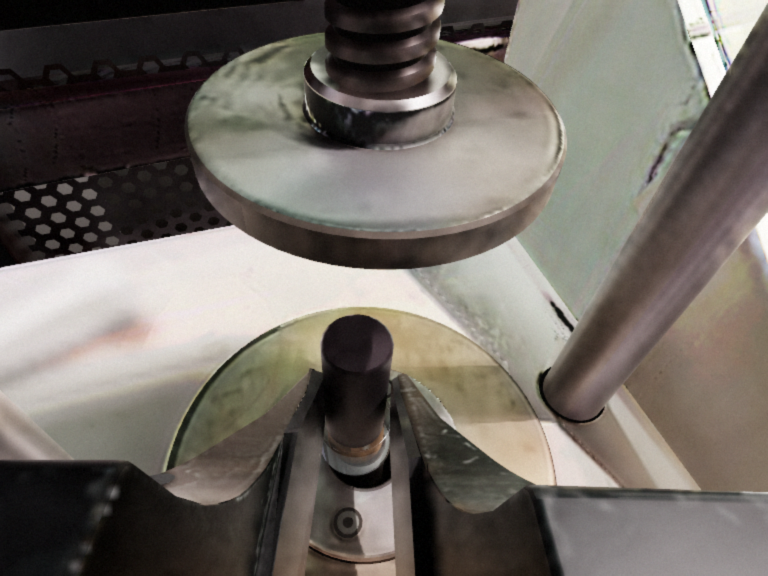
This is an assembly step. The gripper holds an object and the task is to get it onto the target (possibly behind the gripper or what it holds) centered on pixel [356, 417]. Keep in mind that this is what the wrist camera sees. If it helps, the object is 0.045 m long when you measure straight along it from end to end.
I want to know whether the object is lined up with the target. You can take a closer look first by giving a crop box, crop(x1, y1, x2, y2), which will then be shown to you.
crop(240, 270, 490, 520)
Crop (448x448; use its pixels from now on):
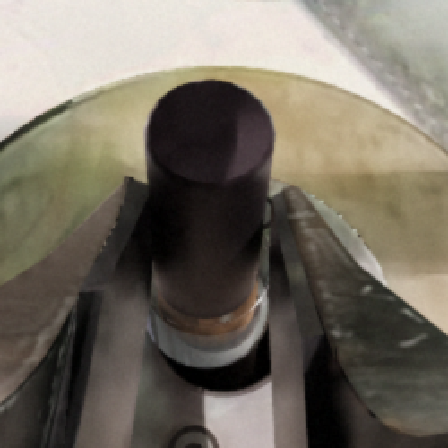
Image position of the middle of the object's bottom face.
[206, 270]
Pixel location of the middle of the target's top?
[208, 265]
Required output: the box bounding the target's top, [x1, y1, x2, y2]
[140, 205, 275, 331]
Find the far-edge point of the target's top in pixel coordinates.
[209, 204]
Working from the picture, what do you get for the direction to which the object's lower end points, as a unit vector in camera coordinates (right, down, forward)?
[-0.06, 0.63, 0.77]
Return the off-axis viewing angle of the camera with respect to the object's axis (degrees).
24°
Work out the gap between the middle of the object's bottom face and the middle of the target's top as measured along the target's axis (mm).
2.3 mm
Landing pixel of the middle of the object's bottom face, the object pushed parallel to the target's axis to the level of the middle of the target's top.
[205, 276]
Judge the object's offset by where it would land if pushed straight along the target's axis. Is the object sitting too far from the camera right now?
No
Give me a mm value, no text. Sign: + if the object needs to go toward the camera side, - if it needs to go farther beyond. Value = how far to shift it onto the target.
-2.2
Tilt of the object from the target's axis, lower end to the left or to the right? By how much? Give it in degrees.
0°
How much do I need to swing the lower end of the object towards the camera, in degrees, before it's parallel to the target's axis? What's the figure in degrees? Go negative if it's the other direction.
1
